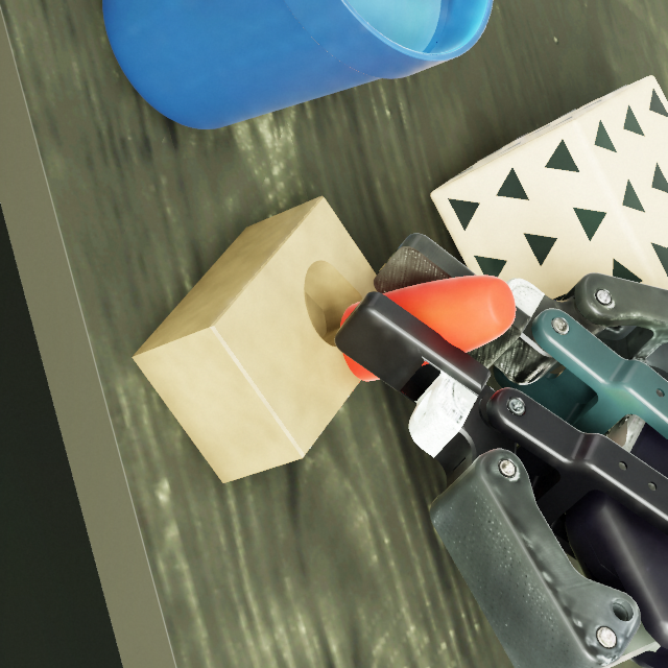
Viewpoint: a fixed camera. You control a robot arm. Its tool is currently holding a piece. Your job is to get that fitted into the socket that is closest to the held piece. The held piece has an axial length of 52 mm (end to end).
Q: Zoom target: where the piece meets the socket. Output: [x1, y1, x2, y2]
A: [300, 130, 630, 460]
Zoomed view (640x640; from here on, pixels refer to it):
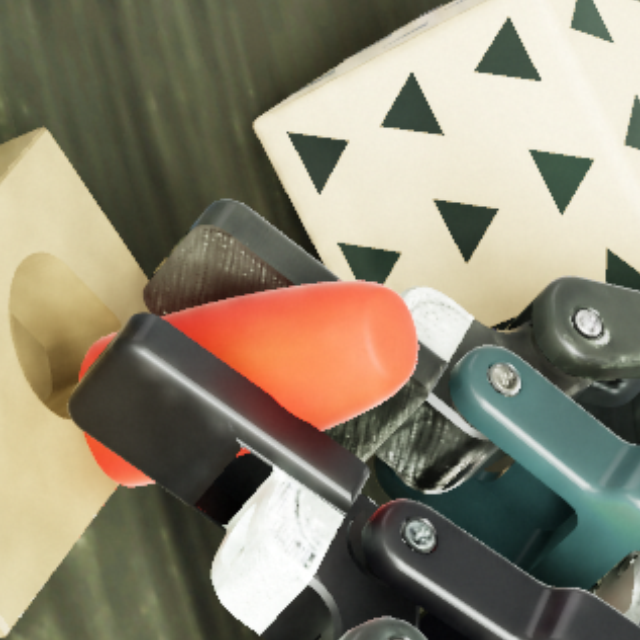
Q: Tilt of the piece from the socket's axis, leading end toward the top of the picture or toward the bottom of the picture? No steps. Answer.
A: up
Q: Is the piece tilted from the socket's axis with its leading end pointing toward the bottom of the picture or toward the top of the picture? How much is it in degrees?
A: up, 2°
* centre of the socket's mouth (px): [65, 336]
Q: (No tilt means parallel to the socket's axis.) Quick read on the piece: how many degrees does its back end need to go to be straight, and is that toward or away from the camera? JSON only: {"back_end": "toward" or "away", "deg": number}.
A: {"back_end": "away", "deg": 5}
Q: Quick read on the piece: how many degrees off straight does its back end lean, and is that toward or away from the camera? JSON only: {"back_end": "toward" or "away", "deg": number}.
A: {"back_end": "toward", "deg": 5}
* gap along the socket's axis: 1 mm
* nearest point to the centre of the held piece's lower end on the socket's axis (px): [71, 334]
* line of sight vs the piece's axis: 46°
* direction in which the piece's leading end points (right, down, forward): [-0.68, 0.20, 0.71]
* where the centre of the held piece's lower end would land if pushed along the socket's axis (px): [123, 414]
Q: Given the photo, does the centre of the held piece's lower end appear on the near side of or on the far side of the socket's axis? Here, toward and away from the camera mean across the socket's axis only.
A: far side
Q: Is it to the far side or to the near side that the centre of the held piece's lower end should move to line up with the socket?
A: near side
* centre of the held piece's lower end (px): [129, 411]
